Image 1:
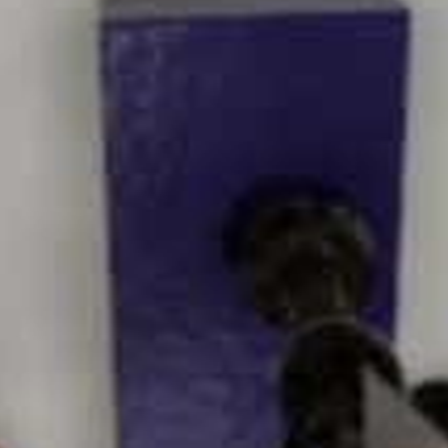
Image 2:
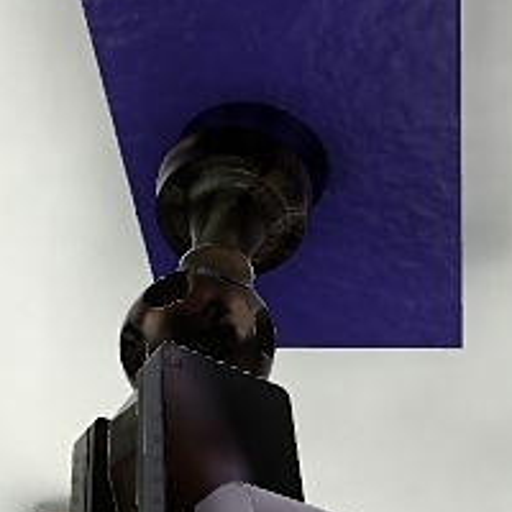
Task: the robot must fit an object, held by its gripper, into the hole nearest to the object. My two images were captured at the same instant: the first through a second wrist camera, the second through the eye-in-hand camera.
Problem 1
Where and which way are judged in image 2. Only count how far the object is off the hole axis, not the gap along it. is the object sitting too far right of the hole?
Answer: no
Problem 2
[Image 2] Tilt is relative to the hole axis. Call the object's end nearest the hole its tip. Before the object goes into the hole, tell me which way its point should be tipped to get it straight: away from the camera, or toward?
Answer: Toward
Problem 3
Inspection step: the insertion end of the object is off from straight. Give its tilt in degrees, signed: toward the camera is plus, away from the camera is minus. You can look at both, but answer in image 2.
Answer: -5°
